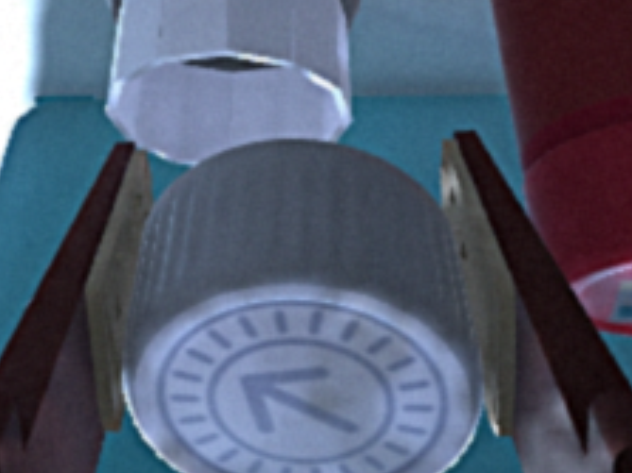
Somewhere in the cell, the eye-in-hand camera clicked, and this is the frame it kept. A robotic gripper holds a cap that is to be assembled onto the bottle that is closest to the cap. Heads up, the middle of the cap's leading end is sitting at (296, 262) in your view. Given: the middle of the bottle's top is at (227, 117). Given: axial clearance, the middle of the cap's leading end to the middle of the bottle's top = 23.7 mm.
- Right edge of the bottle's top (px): (349, 121)
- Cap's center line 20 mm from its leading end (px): (298, 378)
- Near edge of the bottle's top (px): (223, 51)
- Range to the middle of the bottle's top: 15.0 cm
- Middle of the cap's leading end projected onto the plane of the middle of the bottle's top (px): (294, 120)
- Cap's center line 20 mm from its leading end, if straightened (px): (298, 409)
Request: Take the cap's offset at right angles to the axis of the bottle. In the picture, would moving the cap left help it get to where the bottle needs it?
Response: Yes
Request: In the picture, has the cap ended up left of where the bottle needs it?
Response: No
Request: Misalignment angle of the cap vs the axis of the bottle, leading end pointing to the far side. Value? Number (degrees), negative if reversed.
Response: 25
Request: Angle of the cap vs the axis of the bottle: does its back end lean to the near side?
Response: Yes
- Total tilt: 25°
